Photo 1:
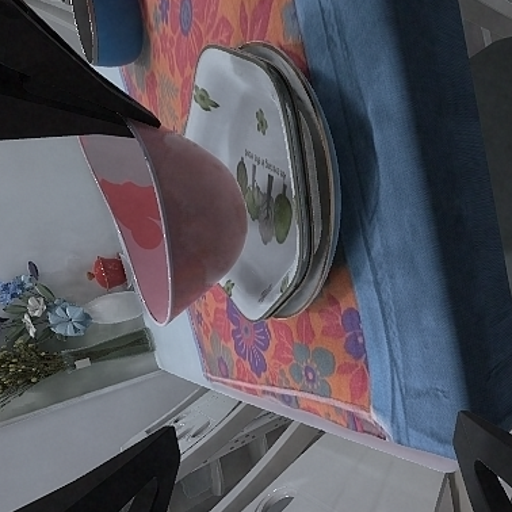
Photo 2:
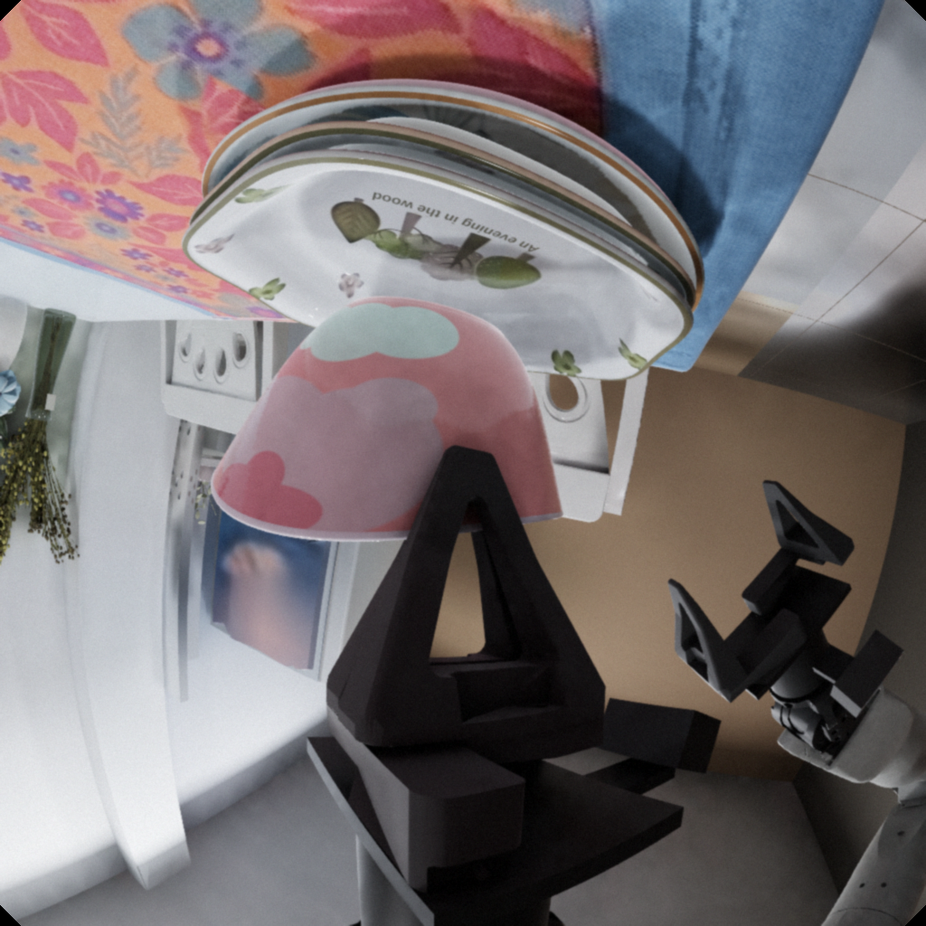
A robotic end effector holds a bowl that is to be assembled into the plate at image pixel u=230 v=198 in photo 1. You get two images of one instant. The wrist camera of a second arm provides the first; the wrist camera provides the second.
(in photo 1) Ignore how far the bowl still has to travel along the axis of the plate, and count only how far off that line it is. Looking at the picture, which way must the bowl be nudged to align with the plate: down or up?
Up
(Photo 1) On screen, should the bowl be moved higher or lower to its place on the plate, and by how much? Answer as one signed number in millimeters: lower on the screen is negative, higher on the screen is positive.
+11.1 mm
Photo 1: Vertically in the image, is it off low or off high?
Low
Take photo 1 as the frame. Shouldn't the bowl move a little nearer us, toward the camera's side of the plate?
Yes
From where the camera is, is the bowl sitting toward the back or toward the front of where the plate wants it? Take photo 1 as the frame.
back
